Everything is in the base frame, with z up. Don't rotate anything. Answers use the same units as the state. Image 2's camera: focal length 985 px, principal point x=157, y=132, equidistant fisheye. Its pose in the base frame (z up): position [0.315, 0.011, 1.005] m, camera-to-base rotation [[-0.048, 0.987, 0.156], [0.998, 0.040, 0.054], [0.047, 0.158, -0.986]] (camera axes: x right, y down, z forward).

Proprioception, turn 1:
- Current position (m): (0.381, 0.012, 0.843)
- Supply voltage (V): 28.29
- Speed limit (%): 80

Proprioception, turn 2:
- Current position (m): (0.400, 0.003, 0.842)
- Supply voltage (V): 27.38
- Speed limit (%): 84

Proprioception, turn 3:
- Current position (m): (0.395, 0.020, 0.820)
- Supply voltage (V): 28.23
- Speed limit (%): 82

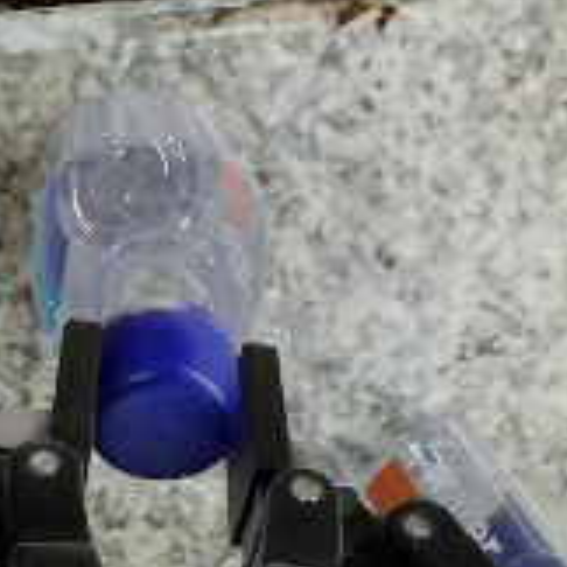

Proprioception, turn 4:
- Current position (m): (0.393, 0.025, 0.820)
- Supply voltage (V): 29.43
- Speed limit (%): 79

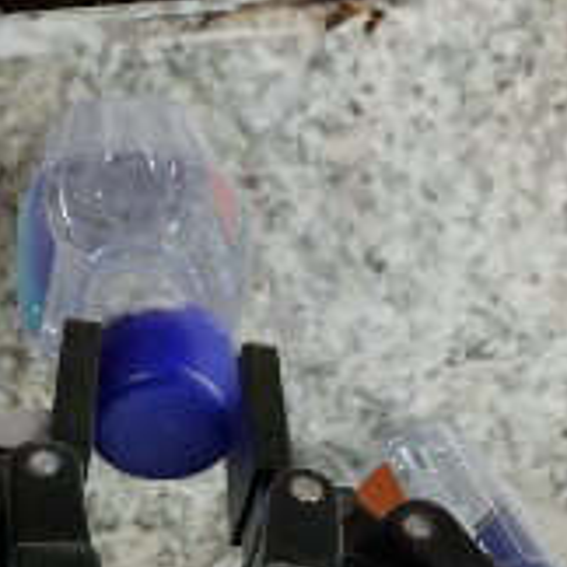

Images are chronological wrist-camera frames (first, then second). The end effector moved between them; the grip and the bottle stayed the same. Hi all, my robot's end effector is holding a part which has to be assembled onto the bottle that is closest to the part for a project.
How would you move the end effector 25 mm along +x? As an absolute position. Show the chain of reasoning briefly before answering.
Now at (0.393, 0.025, 0.820)
Move by (0.025, 0.000, 0.000)
x: 0.393 + 0.025 = 0.418
y: 0.025 + 0.000 = 0.025
z: 0.820 + 0.000 = 0.820
Final answer: (0.418, 0.025, 0.820)
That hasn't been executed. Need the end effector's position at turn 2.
(0.400, 0.003, 0.842)
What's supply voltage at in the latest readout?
29.43 V
